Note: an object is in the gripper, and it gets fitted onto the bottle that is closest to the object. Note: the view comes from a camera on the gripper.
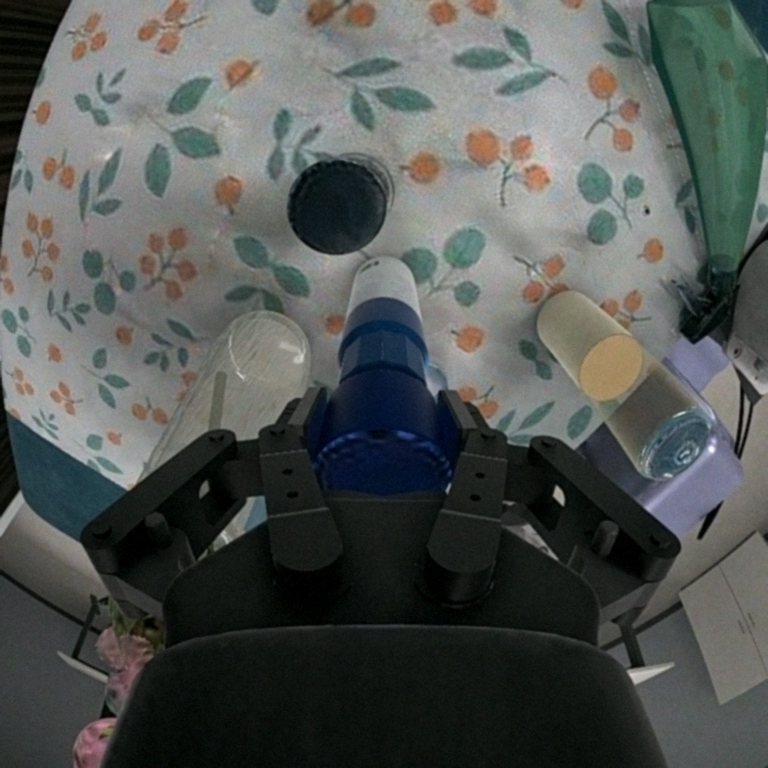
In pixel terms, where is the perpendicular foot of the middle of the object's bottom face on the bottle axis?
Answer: (382, 414)

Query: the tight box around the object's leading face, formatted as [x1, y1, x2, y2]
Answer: [326, 369, 437, 453]

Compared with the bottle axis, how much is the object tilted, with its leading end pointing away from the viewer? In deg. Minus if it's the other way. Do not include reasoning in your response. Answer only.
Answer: -4

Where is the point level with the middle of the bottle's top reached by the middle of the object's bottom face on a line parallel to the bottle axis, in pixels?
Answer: (382, 402)

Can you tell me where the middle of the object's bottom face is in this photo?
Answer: (382, 415)

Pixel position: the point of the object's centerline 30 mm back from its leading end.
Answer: (381, 470)

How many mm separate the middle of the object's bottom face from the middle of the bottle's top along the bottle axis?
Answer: 9 mm

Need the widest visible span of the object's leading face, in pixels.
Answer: 111 px

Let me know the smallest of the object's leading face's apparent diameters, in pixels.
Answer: 83 px

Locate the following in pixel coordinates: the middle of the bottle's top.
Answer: (382, 401)

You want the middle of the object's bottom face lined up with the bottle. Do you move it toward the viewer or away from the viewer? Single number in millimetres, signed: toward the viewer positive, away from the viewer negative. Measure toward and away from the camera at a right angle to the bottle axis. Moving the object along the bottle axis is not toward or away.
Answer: 0
